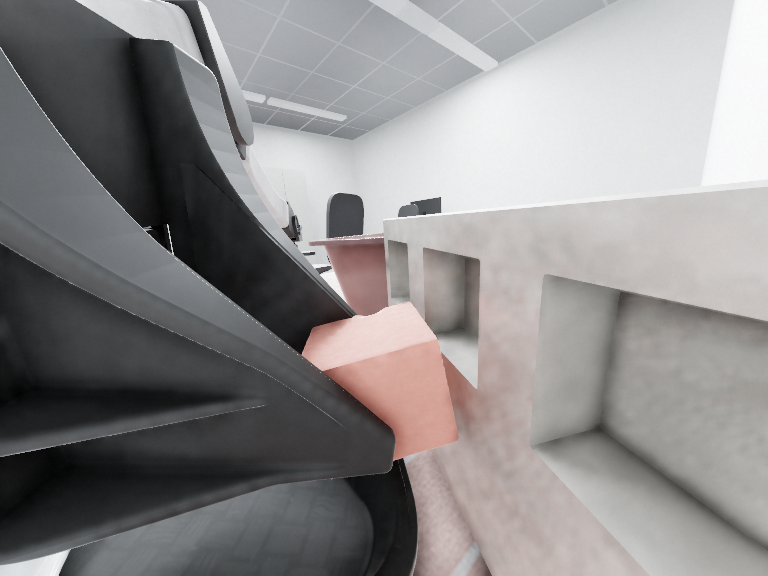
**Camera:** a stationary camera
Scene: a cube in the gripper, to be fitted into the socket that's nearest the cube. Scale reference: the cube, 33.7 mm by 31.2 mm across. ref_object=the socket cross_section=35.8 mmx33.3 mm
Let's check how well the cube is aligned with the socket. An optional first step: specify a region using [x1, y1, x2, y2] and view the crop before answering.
[220, 176, 620, 576]
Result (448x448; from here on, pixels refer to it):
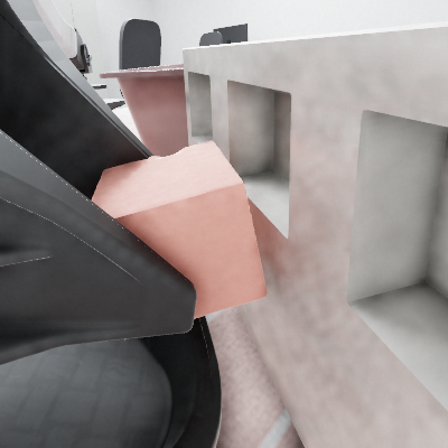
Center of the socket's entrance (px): x=252, y=146
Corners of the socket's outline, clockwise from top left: x=226, y=79, x=291, y=93, x=288, y=240, x=230, y=177
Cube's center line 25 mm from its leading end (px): x=151, y=231
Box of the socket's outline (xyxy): [226, 79, 291, 240]
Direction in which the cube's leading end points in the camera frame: [0.97, -0.26, 0.05]
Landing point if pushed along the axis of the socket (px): x=252, y=203
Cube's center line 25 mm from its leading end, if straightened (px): x=148, y=222
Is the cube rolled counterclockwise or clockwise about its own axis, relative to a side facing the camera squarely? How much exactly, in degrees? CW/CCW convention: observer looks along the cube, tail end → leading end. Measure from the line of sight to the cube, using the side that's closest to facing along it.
Clockwise, 32°
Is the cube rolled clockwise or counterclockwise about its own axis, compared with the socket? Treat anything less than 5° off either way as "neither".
neither
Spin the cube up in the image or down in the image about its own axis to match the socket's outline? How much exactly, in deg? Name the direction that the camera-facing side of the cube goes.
Down, 1°
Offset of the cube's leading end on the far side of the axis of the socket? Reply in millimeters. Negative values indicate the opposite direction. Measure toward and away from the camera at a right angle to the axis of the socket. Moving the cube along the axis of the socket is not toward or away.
7.9
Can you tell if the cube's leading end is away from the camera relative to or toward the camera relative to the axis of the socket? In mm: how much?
Away, 7.9 mm
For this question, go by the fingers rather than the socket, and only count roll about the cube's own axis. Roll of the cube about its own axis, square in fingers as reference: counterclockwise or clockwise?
Counterclockwise
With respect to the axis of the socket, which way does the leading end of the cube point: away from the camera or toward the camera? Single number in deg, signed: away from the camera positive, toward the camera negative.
-10
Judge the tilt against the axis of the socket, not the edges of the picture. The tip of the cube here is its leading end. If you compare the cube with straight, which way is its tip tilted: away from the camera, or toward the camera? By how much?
Toward the camera, 10 degrees
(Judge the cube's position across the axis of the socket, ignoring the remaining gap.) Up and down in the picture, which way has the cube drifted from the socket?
Down
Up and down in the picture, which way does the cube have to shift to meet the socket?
Up
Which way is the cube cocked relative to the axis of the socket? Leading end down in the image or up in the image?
Up
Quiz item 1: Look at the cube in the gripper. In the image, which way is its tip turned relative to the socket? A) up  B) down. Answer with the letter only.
A
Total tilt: 12°
